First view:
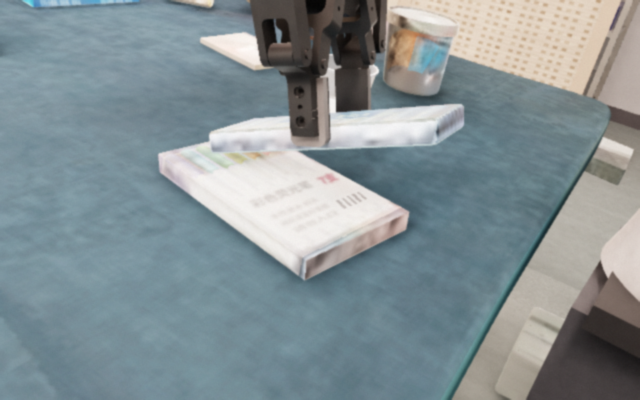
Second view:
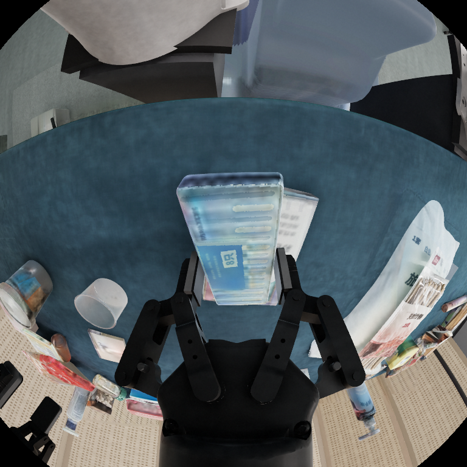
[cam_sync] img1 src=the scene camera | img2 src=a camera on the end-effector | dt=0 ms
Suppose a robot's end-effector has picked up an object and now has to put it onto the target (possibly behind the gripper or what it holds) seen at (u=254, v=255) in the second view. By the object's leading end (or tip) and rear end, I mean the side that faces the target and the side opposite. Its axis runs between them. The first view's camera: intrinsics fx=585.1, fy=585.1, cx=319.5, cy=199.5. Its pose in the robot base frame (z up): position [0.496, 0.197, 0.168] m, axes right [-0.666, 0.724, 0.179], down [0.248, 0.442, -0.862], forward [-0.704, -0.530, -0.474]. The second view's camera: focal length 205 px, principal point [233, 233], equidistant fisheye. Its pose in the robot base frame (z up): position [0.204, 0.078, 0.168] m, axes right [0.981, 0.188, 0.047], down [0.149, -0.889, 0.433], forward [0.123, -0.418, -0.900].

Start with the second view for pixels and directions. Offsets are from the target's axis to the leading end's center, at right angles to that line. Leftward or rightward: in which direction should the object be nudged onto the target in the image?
Rightward

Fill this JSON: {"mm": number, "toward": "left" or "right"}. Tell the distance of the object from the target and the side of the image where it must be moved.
{"mm": 12.6, "toward": "right"}

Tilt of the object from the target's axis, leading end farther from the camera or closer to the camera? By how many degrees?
21 degrees closer

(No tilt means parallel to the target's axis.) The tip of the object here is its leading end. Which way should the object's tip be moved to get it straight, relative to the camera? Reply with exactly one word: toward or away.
away

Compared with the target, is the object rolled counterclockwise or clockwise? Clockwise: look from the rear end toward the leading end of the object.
Counterclockwise

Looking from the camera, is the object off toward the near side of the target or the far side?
Near side

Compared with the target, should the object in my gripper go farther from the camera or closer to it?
It should go farther from the camera.

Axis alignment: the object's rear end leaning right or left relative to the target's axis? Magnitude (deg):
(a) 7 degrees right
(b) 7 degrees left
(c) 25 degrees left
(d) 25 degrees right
b

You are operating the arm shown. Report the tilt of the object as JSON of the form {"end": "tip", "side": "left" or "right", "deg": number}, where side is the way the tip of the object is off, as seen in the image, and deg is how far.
{"end": "tip", "side": "right", "deg": 7}
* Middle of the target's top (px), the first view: [280, 182]
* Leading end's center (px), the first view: [332, 141]
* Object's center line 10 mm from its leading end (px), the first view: [330, 124]
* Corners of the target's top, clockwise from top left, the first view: [151, 152], [262, 128], [410, 211], [306, 260]
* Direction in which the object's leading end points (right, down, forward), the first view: [0.13, 0.96, 0.25]
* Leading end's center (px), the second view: [239, 253]
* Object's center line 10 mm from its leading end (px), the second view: [239, 264]
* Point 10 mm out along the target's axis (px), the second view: [255, 260]
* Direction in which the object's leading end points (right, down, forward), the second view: [0.00, -0.74, 0.67]
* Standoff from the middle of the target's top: 31.7 mm
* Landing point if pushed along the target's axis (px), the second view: [236, 235]
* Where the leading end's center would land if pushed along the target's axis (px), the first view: [323, 186]

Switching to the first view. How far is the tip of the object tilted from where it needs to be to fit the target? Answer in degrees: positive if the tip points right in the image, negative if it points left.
+18°

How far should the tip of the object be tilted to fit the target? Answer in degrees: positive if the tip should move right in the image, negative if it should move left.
-18°
